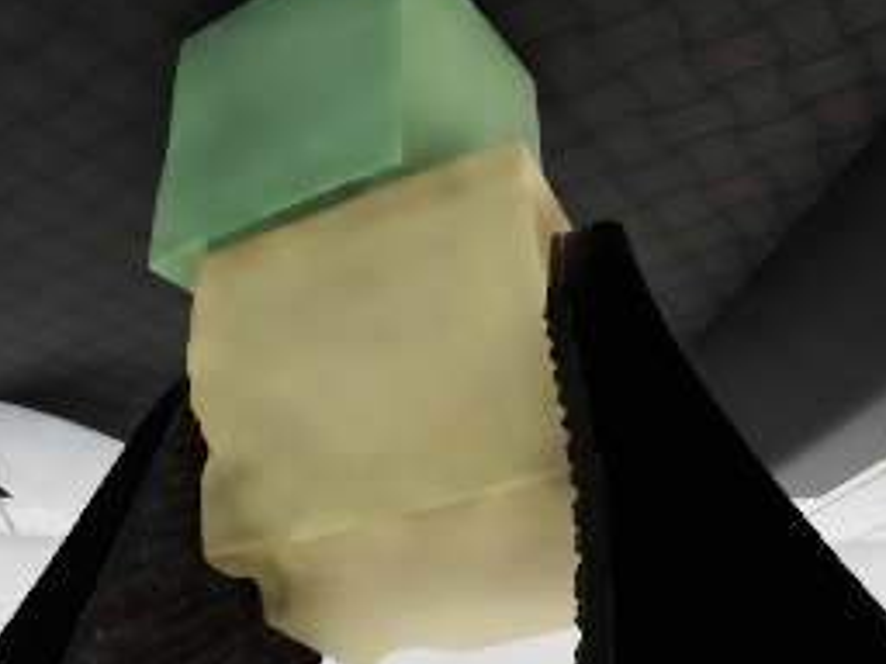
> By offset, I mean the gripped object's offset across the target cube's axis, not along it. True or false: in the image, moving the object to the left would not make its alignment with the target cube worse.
True
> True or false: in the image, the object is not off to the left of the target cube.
True
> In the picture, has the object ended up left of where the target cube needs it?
No
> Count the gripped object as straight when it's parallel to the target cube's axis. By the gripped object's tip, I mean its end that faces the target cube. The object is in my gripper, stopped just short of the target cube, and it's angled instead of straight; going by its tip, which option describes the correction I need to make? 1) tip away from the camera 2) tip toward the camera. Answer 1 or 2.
2
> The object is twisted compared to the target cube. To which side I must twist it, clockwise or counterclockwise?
Counterclockwise
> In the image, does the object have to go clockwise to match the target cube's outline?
No.
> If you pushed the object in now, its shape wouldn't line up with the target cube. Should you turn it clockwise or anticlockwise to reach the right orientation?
Turn it anticlockwise.
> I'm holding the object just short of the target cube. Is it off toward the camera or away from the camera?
It's off toward the camera.
